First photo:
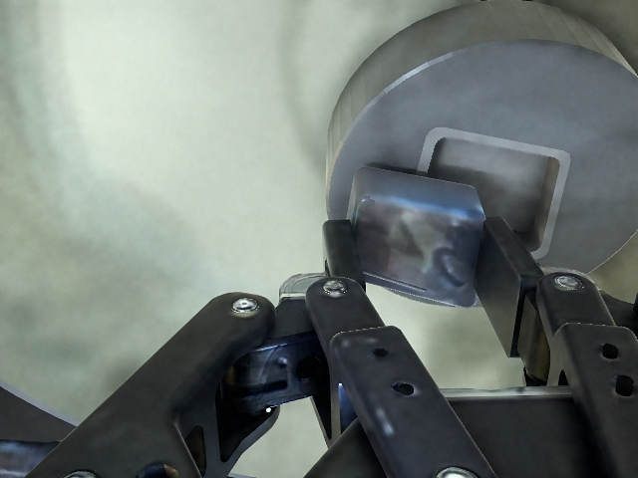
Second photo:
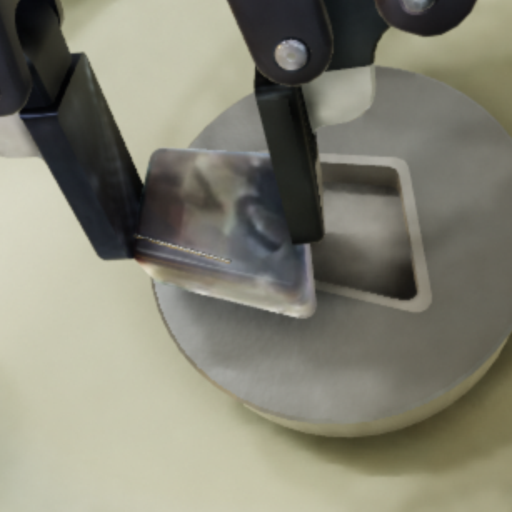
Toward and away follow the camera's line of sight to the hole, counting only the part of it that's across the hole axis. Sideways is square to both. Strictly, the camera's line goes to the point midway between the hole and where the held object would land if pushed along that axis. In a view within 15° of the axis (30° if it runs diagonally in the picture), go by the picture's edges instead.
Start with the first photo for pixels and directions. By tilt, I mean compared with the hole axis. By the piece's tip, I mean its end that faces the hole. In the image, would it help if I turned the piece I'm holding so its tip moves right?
Yes

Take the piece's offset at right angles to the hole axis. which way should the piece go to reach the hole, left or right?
right

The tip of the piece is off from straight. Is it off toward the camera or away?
away

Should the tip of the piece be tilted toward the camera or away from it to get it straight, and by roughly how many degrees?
Toward the camera, 3°
